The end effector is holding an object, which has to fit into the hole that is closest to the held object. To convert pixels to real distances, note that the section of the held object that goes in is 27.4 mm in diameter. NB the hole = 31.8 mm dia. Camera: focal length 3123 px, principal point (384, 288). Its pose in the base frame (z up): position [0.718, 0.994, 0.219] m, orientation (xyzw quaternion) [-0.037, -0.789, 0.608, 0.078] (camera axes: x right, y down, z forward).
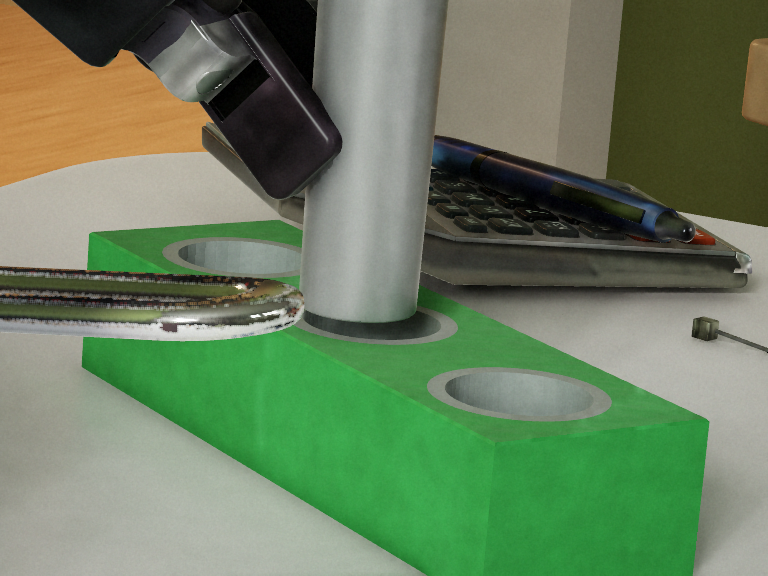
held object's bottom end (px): (357, 307)
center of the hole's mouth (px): (371, 320)
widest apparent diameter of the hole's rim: 139 px
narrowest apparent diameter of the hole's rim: 36 px
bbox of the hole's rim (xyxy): [302, 302, 440, 339]
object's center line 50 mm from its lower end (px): (375, 90)
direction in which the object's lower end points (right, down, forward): [-0.08, 0.96, 0.25]
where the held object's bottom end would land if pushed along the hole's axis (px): (355, 325)
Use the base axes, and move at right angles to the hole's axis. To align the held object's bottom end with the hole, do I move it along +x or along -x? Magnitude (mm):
-x, 4.4 mm
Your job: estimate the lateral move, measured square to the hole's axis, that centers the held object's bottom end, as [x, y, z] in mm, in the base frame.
[-4.4, -5.0, 0.0]
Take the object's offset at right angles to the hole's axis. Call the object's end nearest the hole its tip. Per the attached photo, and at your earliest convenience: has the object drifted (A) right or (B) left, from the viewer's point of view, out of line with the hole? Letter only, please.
B
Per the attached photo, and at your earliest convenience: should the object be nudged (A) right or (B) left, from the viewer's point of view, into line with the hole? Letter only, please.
A
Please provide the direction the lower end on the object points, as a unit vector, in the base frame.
[0.00, 0.00, -1.00]
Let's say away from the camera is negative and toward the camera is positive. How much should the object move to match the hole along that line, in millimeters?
-5.7 mm
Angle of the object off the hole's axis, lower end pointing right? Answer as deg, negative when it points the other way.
0
